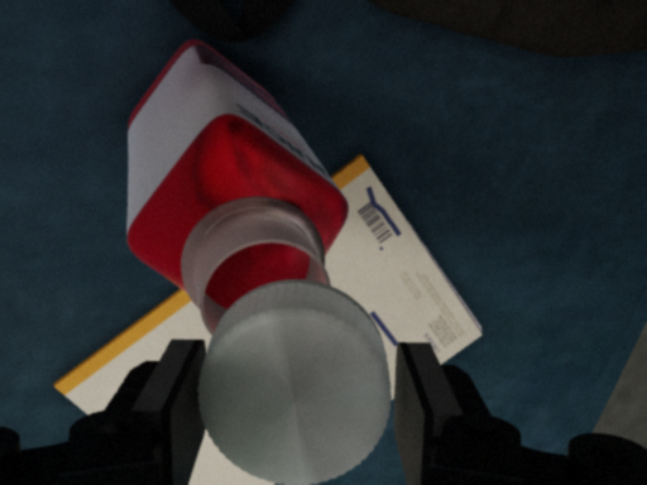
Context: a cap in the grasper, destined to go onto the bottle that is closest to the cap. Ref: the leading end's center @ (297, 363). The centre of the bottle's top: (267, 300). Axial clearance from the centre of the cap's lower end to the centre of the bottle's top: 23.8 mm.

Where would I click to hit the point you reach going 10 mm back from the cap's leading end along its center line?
(296, 383)
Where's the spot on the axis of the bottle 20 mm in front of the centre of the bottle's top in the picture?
(282, 343)
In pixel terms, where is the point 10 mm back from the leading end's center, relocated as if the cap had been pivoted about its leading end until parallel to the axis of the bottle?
(307, 390)
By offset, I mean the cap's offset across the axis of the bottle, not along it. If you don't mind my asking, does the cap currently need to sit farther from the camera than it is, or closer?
closer
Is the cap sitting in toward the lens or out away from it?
out
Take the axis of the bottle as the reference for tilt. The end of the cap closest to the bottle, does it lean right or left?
It leans right.
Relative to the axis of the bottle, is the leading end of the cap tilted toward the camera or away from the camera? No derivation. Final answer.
Away
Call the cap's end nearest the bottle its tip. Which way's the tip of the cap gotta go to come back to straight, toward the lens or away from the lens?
Toward
